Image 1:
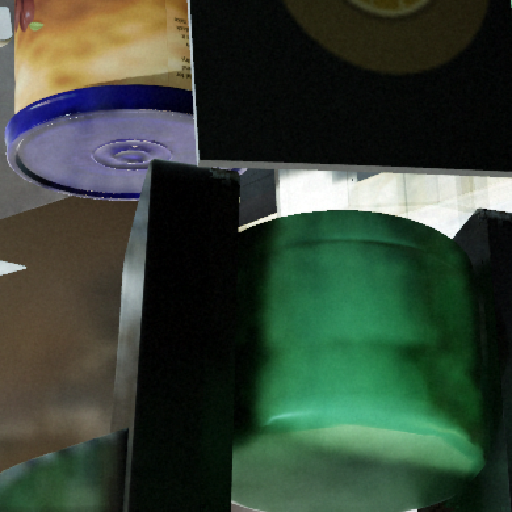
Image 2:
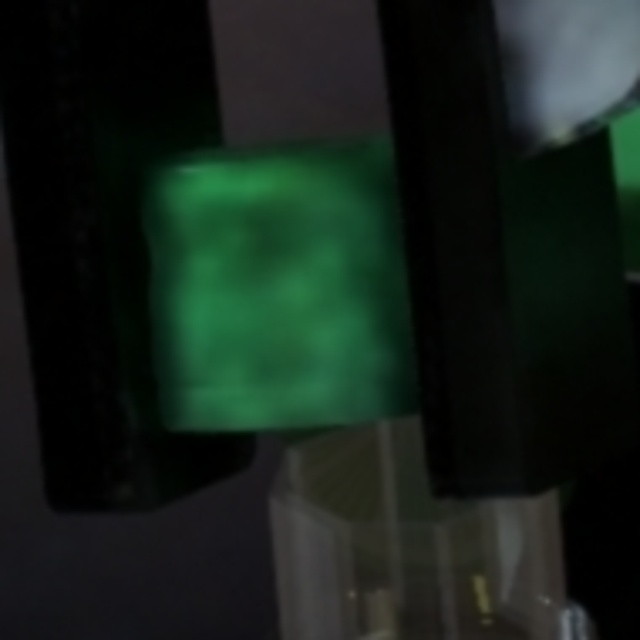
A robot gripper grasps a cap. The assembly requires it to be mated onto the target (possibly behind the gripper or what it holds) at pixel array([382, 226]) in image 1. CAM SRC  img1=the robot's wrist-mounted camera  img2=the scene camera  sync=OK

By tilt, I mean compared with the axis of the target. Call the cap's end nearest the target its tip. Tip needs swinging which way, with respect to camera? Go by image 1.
Toward the camera.
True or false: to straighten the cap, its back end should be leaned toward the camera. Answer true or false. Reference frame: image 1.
false
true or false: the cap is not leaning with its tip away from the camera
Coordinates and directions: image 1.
false
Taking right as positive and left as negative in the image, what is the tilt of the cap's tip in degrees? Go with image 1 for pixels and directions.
2°
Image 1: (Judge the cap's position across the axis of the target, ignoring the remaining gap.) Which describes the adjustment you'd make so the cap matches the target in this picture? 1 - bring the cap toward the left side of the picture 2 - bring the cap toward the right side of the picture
2
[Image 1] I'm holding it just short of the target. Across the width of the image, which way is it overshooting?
To the left.
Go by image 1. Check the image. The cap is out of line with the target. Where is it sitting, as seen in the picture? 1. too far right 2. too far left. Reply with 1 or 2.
2
